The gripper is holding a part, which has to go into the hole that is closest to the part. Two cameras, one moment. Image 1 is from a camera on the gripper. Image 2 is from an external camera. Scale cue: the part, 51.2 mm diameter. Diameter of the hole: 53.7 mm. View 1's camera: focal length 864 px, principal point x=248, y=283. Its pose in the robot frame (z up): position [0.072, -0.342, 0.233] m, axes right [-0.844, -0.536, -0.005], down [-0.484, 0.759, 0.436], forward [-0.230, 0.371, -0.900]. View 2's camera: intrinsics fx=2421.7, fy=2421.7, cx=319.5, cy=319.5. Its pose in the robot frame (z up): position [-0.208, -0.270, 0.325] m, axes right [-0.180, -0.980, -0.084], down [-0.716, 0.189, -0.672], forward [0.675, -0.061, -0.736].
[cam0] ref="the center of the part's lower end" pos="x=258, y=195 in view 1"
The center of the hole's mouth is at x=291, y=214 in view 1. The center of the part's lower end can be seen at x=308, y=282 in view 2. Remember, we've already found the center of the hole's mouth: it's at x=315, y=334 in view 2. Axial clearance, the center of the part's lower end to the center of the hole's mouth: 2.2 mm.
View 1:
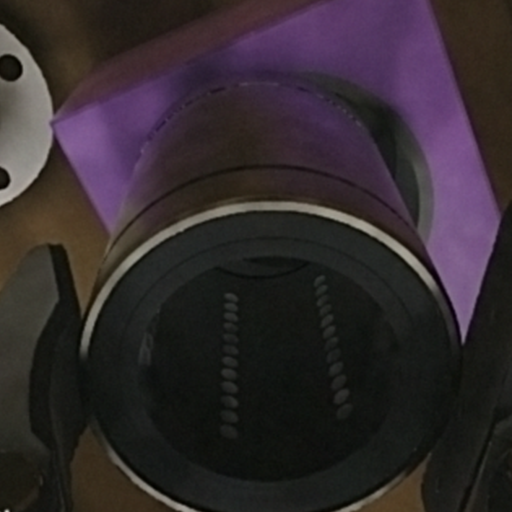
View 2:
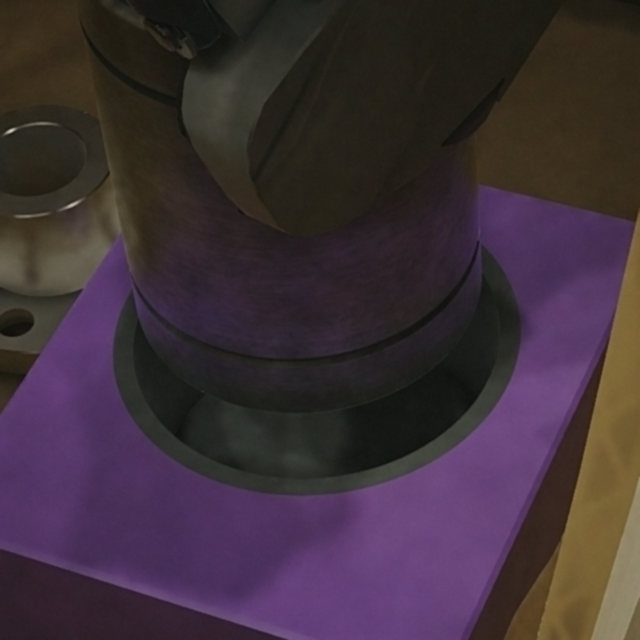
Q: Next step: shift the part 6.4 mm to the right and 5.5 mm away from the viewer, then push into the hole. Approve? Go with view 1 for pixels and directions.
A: Yes. It's already straight, so go ahead.
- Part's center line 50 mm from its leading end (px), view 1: x=265, y=309
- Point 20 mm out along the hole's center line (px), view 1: x=295, y=253
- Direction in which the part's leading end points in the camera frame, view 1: [-0.01, -0.44, 0.90]
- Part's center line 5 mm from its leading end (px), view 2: x=305, y=259
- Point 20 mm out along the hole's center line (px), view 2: x=303, y=239
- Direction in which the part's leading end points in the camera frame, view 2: [0.08, 0.66, 0.74]
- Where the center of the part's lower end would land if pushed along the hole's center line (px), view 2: x=309, y=292
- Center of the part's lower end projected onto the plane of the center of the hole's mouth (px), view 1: x=258, y=192
